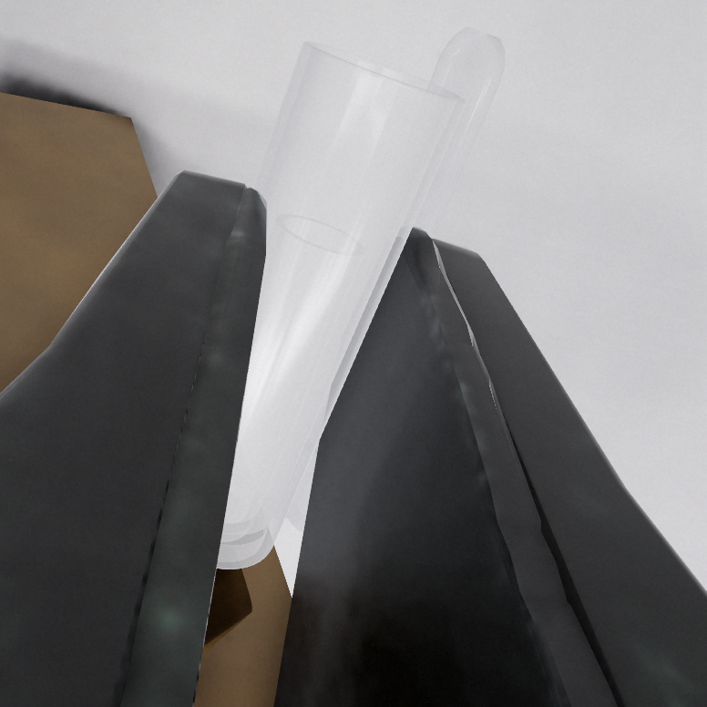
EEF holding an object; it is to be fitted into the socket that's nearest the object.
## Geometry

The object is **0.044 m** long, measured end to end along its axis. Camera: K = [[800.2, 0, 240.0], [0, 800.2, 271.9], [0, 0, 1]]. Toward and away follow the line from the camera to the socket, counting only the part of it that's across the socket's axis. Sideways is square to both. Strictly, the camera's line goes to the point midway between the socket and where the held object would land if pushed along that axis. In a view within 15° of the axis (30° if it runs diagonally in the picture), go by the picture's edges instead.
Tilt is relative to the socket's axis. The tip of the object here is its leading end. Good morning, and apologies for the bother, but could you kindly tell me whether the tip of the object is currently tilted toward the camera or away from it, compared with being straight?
Toward
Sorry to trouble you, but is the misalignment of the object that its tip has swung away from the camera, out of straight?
No
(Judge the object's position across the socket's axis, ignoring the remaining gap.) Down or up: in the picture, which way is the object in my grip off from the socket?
up
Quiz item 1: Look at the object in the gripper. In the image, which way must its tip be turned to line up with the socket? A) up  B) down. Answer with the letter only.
A
